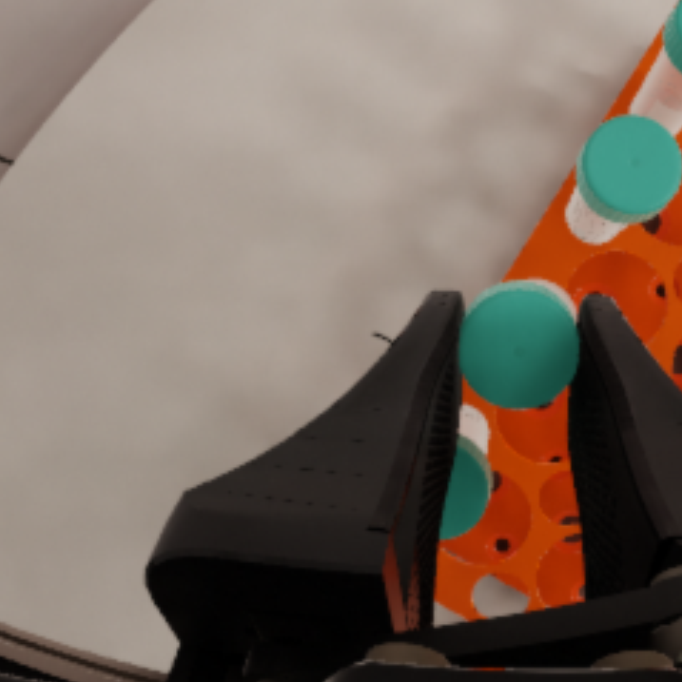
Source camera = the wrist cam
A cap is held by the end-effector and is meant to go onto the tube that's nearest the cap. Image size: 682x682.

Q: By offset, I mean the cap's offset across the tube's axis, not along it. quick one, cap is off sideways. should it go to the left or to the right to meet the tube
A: to the right
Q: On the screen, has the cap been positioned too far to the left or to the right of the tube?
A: It has been positioned too far to the left.
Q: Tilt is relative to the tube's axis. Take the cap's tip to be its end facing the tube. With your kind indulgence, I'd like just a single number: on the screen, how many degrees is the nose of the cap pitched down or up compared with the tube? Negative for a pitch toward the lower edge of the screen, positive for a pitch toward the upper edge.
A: +9°
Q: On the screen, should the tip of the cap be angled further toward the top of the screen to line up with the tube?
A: No
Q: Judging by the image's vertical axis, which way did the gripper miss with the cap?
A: Down
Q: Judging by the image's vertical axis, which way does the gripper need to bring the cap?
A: Up
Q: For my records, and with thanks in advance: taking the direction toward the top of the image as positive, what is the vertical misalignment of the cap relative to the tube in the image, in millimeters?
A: -3.0 mm
